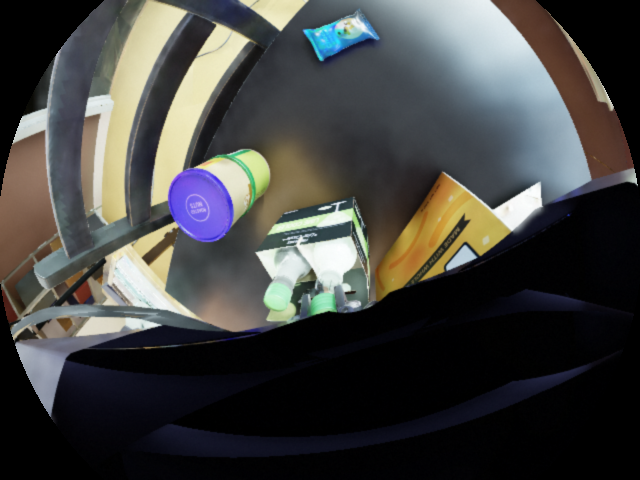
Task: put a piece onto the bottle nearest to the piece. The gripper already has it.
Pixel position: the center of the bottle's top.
[326, 297]
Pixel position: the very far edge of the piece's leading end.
[323, 311]
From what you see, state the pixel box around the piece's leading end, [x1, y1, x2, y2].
[310, 292, 340, 311]
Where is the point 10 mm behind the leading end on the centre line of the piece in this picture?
[326, 310]
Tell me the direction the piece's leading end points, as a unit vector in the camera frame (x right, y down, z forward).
[-0.05, -0.52, 0.86]
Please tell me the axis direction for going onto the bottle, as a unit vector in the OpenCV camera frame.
[0.17, -0.51, 0.84]
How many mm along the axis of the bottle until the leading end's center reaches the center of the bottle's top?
3 mm
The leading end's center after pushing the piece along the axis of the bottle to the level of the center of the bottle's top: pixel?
[325, 299]
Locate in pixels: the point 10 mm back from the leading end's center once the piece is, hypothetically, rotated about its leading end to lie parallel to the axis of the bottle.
[323, 310]
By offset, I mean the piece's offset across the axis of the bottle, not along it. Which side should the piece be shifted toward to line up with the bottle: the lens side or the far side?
the lens side
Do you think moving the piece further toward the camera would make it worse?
No
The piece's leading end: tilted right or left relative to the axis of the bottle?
Left
